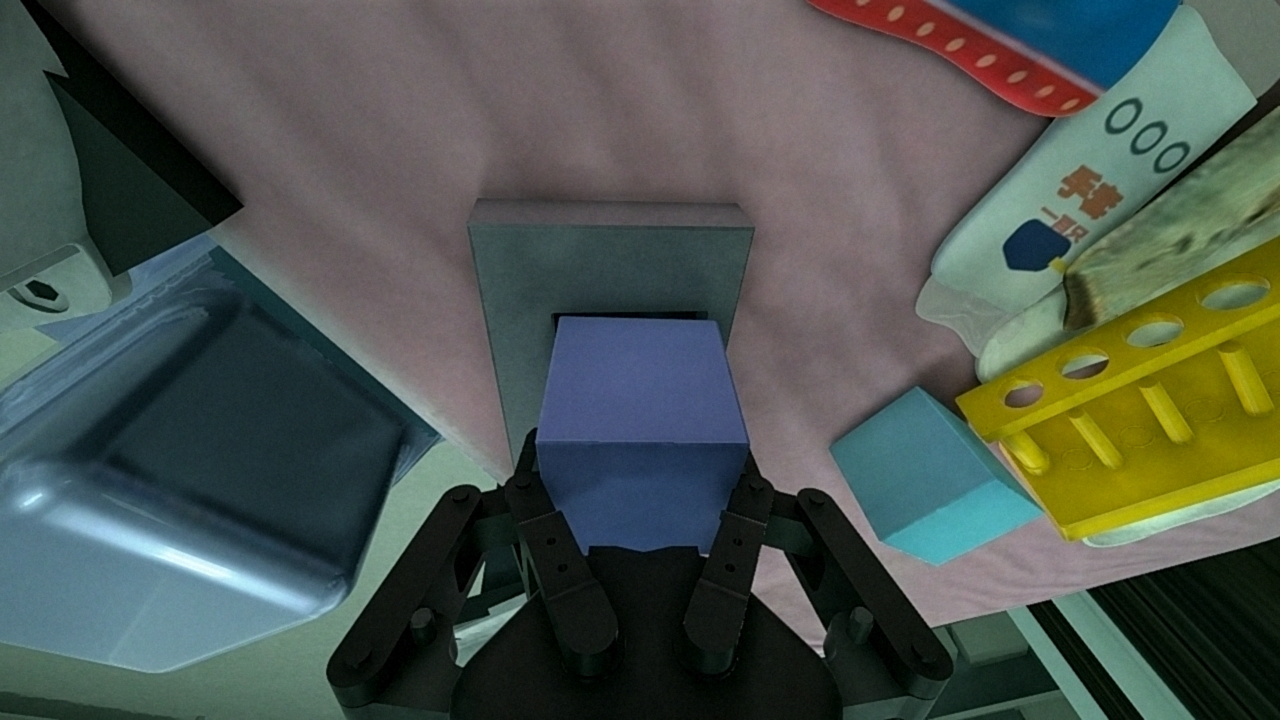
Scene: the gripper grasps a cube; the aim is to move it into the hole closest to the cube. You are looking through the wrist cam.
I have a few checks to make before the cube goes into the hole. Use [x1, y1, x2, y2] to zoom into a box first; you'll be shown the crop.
[440, 250, 780, 590]
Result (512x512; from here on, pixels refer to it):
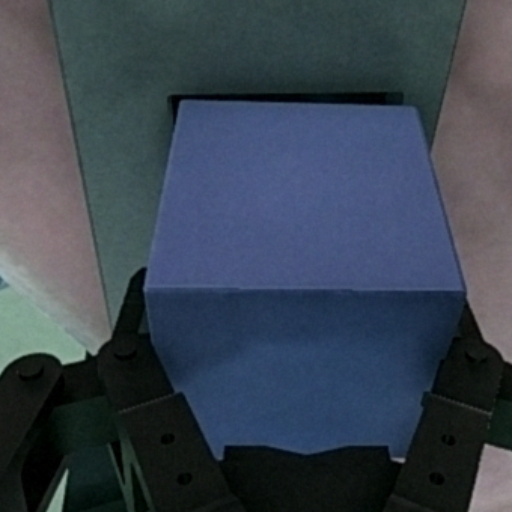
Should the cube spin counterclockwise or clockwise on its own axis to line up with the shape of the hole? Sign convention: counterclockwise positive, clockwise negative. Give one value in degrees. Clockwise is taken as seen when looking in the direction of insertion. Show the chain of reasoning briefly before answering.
Across its leading end, its midline runs from (186, 192) to (399, 197)
Matched to the hole, that would run from (186, 191) to (399, 198)
So it's rolled about 1° counterclockwise
Answer: -1
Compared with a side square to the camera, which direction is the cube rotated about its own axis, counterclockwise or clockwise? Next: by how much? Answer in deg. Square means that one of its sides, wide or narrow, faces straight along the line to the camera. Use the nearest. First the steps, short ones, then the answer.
Across its leading end, its midline runs from (186, 192) to (399, 197)
Square to the camera, that would run from (187, 197) to (400, 192)
So it's rolled about 4° clockwise
Answer: clockwise, 4°
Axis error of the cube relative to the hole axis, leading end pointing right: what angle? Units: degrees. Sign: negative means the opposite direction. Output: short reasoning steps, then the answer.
Leading end at (294, 195)
50 mm back along its center line: (297, 326)
If it were straight, that would be at (314, 325)
The difference has a component of 17.2 px left
At about 3.89 px/mm, that's 17.2 / 3.89 = 4.4 mm
Its rear end leans asin(4.4 / 50) = 5° that way, so its leading end points right
Answer: 5
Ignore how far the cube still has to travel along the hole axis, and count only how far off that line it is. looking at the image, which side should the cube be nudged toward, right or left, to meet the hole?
left
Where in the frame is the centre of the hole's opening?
(282, 188)
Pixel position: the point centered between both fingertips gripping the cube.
(295, 281)
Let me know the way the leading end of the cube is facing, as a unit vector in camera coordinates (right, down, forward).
[-0.03, -0.64, 0.76]
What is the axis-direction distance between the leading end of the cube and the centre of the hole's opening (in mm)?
3.5 mm
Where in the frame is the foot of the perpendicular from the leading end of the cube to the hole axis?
(283, 196)
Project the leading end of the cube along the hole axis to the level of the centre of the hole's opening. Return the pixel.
(293, 187)
